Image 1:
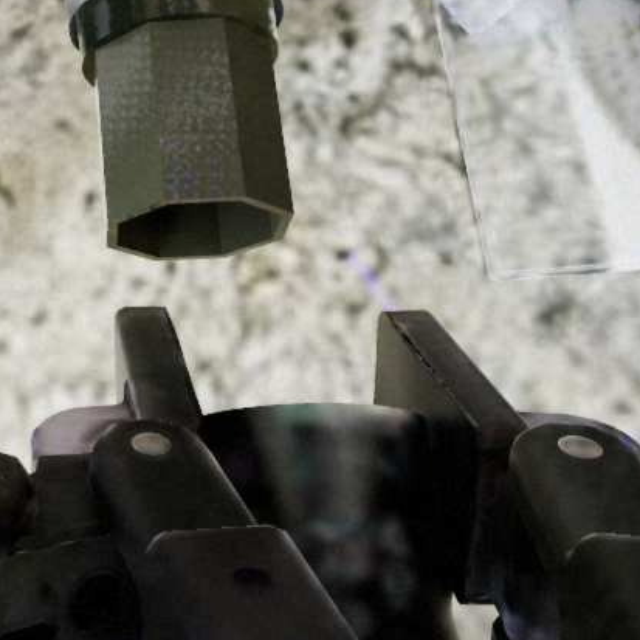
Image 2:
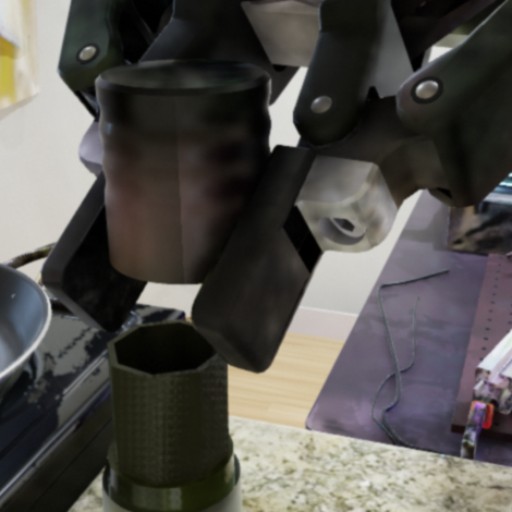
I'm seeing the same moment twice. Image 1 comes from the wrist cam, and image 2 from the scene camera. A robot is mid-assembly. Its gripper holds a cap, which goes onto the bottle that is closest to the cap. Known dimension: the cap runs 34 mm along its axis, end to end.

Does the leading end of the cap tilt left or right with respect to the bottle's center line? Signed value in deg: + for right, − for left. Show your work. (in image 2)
Leading end at x=192, y=252
30 mm back along its center line: x=184, y=96
If it were straight, that would be at x=187, y=96
The difference has a component of 2.7 px left
At about 5.65 px/mm, that's 2.7 / 5.65 = 0.5 mm
Its tail end leans asin(0.5 / 30) = 1° that way, so its leading end points right
Answer: +1
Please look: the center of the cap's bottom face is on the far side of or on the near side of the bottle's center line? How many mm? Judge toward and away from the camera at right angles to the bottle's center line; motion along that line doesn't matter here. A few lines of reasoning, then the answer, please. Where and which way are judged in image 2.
Image 2: leading end at x=192, y=252, bottle at x=166, y=347
Image 1: leading end at x=297, y=428, bottle at x=197, y=231
Let g be the gap along the axis, d the offset away from image 2's camera, and s the offset to the right in image 2
s ≈ 5.7 mm
In image 2 it looks 17.7 mm out along the axis: 0.88 g + 0.48 d - 0.01 s = 17.7
In image 1 it looks 25.9 mm out along the axis: 0.94 g - 0.29 d - 0.17 s = 25.9
Solving: g = 25.5 mm, d = -9.8 mm
Answer: near side, 9.8 mm
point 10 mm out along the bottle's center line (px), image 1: x=205, y=303
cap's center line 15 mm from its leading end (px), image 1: x=311, y=554
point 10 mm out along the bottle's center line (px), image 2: x=164, y=304
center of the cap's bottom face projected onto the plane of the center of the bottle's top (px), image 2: x=195, y=368
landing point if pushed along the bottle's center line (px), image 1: x=272, y=238
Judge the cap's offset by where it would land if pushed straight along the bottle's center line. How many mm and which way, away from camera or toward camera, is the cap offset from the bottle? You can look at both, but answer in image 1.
5.8 mm away from the camera.
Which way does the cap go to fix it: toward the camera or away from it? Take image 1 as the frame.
Toward the camera, 5.8 mm.
